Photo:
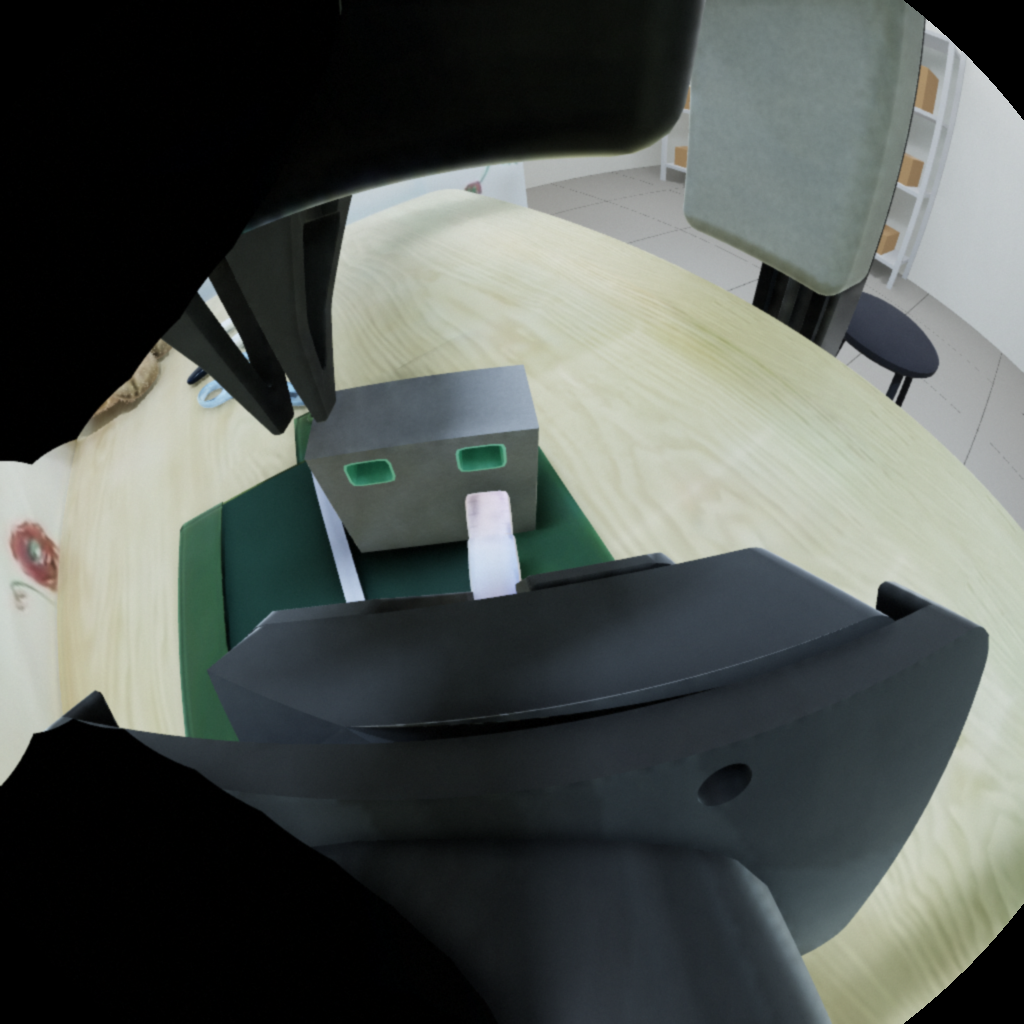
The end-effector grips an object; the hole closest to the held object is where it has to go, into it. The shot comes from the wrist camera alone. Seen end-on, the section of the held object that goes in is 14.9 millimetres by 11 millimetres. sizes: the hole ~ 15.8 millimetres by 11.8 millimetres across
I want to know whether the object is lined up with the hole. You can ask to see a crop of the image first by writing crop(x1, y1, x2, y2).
crop(370, 410, 640, 680)
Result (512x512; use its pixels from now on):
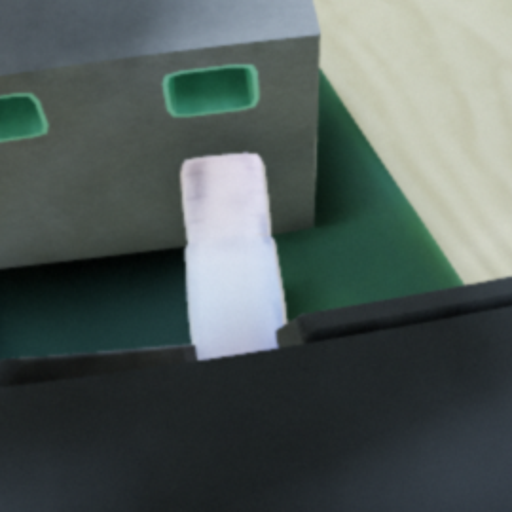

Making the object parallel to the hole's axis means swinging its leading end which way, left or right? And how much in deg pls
left, 1°

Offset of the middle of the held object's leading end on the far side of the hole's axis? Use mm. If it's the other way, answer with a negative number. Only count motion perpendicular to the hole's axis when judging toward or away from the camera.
4.3

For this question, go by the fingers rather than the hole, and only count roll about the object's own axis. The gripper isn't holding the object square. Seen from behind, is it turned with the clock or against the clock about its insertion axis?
It's turned with the clock.

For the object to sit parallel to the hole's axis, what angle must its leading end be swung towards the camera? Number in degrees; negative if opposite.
6

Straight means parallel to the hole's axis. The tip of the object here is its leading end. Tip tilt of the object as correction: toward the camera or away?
As correction, the tip should be tilted 6° toward the camera.
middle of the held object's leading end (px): [221, 165]
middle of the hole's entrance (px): [211, 91]
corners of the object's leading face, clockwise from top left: [180, 153], [260, 145], [261, 177], [184, 184]
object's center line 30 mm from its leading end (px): [236, 306]
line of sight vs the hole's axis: 49°
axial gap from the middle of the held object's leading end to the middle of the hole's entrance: 14.2 mm
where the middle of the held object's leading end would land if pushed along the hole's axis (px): [214, 105]
